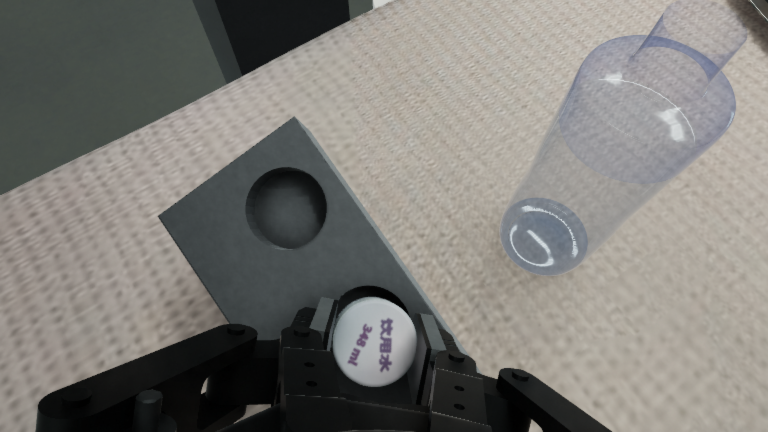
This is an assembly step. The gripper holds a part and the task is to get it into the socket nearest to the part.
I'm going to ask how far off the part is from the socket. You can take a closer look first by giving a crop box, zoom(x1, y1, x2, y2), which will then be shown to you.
zoom(280, 242, 470, 432)
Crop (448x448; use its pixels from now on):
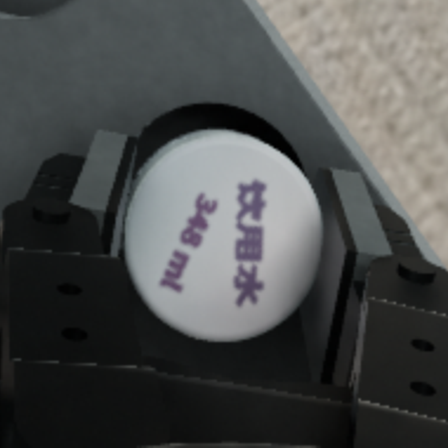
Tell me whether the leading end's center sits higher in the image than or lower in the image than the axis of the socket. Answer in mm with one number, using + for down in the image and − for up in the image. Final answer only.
2.1
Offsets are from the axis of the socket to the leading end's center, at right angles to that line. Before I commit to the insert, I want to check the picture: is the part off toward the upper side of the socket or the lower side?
It's off toward the lower side in the picture.
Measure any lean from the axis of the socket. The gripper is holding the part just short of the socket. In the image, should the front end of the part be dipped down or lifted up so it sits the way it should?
up
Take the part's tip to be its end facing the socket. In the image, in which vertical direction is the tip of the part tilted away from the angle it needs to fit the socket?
Down
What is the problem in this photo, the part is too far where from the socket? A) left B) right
B
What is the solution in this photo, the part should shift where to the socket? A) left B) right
A
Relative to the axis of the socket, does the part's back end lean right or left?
right
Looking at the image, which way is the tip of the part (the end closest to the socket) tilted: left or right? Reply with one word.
left
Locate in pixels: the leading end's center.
(215, 224)
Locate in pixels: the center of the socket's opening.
(209, 203)
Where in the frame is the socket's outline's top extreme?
(210, 102)
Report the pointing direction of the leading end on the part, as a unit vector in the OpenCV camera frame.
[-0.07, 0.18, 0.98]
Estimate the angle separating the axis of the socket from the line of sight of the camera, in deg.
12.4°
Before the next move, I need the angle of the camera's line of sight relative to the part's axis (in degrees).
4.7°
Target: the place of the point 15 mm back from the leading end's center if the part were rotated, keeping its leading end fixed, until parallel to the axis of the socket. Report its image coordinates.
(206, 245)
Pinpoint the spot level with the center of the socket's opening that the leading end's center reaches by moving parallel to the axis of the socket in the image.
(219, 216)
